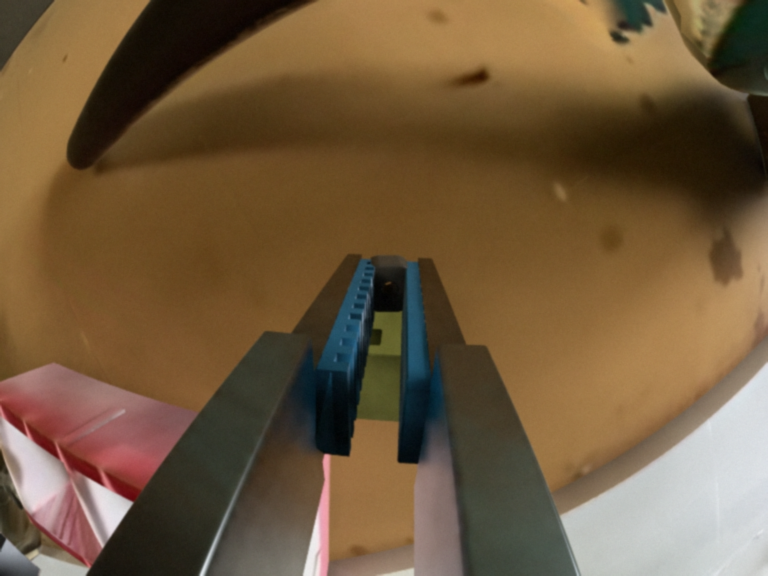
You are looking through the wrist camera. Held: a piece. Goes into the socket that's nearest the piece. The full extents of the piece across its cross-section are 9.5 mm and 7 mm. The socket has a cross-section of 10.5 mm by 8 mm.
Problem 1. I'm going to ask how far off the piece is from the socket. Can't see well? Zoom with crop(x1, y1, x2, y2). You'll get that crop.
crop(290, 240, 460, 410)
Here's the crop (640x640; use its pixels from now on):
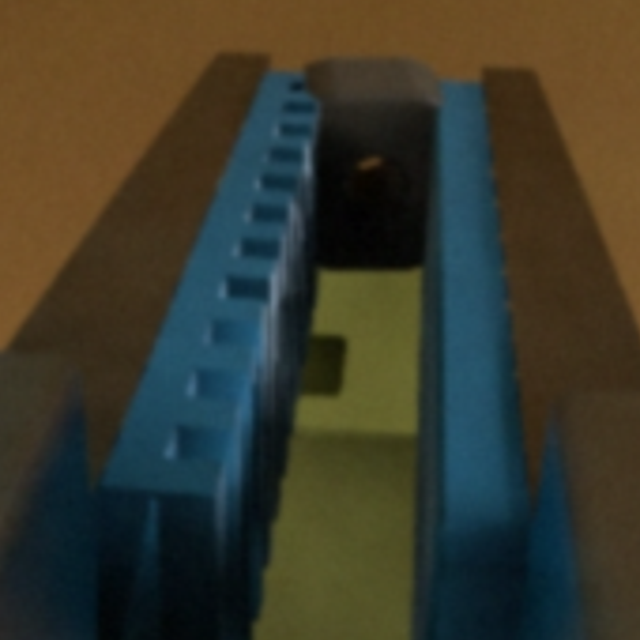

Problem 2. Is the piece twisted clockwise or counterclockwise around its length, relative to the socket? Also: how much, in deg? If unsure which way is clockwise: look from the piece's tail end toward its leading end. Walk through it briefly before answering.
Across its leading end, its midline runs from (297, 248) to (432, 247)
Matched to the socket, that would run from (297, 243) to (432, 252)
So it's rolled about 8° counterclockwise
=> 8° counterclockwise

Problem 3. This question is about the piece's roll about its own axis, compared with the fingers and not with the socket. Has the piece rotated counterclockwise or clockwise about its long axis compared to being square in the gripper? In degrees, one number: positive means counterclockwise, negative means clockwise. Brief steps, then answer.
Across its leading end, its midline runs from (297, 248) to (432, 247)
Square in the fingers, that would run from (297, 243) to (432, 252)
So it's rolled about 8° counterclockwise
=> 8

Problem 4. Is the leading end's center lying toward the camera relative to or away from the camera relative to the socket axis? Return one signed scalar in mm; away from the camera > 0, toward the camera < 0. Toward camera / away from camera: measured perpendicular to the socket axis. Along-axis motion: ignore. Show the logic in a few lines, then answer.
Leading end at (365, 248), socket at (276, 361)
Gap along the axis ≈ 14.0 mm
Pushed straight in, it lands at (358, 412)
Its miss has a component of 49.7 px toward the camera
Scale that way ≈ 8.07 px/mm
Offset = 49.7 / 8.07 = 6.2 mm
=> -6.2

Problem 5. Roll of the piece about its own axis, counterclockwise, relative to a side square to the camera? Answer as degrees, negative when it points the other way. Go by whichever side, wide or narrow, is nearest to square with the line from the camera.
6

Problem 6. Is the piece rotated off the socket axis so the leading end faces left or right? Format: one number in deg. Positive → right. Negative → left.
-1

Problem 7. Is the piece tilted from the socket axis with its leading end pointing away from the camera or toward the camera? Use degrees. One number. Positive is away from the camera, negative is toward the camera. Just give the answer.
-2

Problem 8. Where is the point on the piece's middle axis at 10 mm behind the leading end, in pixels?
(371, 110)

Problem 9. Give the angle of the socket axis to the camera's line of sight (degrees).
54

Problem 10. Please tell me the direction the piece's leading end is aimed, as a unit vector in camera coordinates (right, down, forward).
[-0.04, 0.90, 0.44]

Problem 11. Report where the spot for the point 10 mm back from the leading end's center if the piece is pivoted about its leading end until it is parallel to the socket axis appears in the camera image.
(370, 112)

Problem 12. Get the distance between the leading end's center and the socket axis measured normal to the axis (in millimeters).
8.8
